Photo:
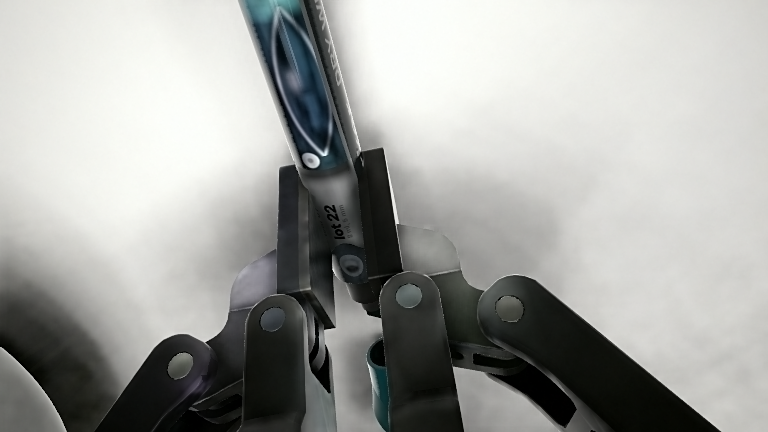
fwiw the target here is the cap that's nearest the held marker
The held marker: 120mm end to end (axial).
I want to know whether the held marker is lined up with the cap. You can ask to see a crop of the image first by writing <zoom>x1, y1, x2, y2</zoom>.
<zoom>310, 210, 520, 420</zoom>
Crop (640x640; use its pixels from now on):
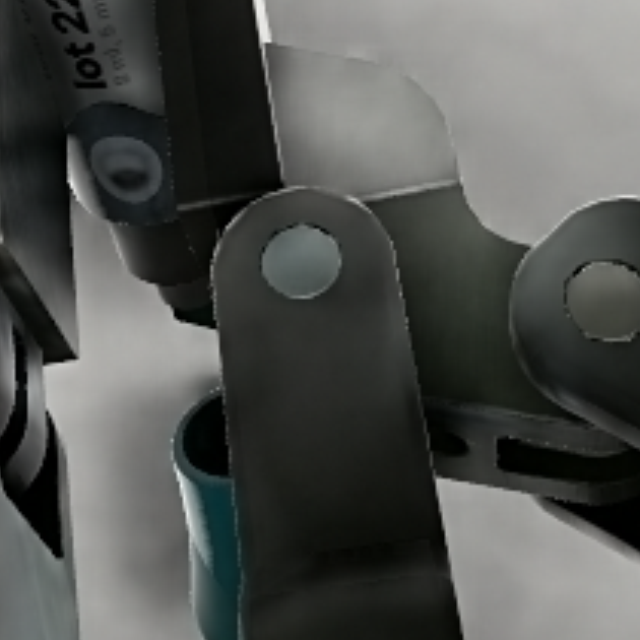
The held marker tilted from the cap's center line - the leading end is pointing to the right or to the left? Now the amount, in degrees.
left, 1°
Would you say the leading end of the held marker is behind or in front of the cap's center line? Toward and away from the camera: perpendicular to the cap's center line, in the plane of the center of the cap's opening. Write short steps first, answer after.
Leading end at (210, 318), cap at (241, 430)
Gap along the axis ≈ 18.2 mm
Pushed straight in, it lands at (250, 443)
Its miss has a component of 14.8 px toward the viewer
Scale that way ≈ 6.31 px/mm
Offset = 14.8 / 6.31 = 2.3 mm
Answer: in front
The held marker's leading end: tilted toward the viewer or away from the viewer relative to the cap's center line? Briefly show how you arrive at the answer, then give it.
If it were straight, the held marker would be seen about 51° from end-on
It's seen about 40° from end-on
Its tail end leans 51 - 40 = 11° toward the viewer, so its leading end points away from the viewer
Answer: away
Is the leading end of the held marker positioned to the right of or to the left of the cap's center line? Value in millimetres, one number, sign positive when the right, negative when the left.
0.6
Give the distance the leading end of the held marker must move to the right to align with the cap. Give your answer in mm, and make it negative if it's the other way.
-0.6
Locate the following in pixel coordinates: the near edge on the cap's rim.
(254, 473)
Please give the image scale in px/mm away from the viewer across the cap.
6.2
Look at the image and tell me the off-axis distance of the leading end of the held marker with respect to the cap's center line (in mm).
2.4 mm
